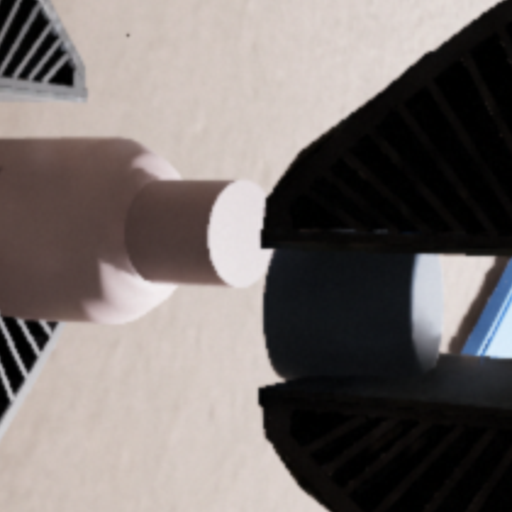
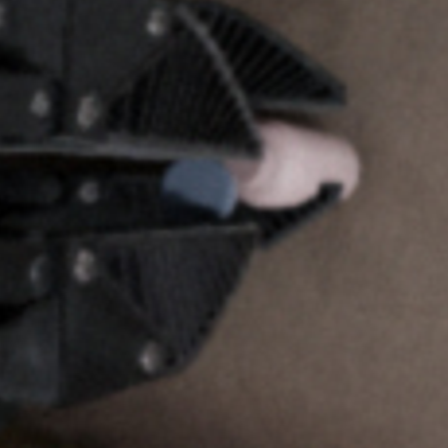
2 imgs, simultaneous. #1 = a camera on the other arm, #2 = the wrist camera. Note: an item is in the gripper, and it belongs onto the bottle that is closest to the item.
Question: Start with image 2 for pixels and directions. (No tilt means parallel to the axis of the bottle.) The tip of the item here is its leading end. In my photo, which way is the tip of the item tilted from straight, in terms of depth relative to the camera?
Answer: Away from the camera

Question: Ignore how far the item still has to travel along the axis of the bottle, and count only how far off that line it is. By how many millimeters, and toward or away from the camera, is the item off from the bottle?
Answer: 4 mm away from the camera.

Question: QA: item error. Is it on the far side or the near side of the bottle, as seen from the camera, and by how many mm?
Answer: Far side, 4 mm

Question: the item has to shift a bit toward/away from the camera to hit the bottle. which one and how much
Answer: toward, 4 mm

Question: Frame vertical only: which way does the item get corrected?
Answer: Toward the top

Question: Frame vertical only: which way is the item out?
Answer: Toward the bottom
